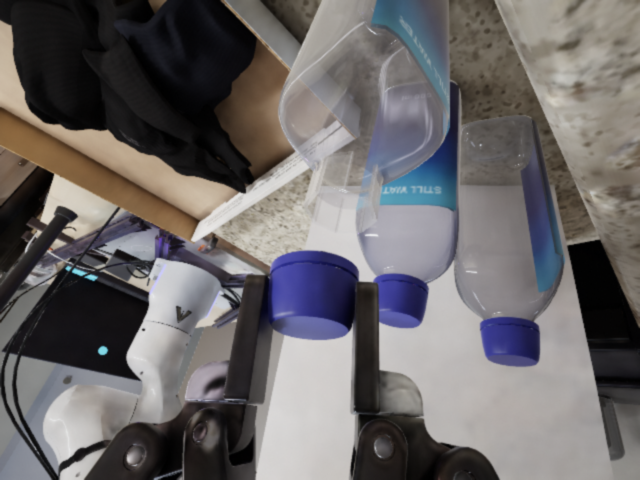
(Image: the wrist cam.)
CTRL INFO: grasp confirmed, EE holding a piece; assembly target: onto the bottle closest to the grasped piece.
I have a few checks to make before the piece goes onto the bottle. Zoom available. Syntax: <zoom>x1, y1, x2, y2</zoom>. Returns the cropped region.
<zoom>240, 190, 440, 390</zoom>
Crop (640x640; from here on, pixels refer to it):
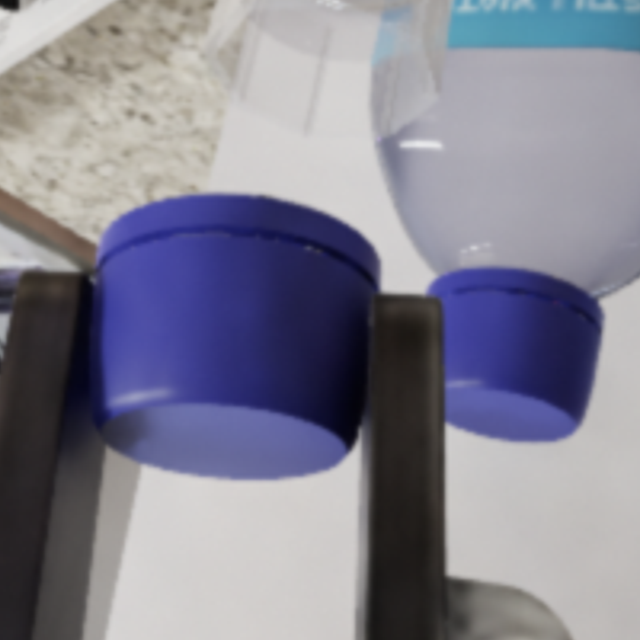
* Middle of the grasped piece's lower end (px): [239, 257]
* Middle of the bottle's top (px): [320, 75]
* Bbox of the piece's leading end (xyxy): [99, 185, 381, 314]
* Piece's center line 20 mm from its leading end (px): [224, 431]
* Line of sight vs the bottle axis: 54°
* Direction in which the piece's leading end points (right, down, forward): [0.07, -0.84, 0.53]
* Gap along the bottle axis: 16.7 mm
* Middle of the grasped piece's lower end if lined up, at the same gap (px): [291, 205]
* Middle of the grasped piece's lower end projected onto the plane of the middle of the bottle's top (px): [269, 135]
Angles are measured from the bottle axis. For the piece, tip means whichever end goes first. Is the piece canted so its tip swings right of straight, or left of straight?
Left
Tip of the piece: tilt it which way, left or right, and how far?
8° to the right
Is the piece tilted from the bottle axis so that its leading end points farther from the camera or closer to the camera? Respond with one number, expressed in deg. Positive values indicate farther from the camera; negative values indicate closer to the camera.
1
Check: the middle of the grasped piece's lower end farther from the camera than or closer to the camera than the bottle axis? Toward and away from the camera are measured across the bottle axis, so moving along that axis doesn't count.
Farther
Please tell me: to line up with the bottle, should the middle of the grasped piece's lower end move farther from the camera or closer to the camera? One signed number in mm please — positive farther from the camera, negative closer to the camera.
-14.4
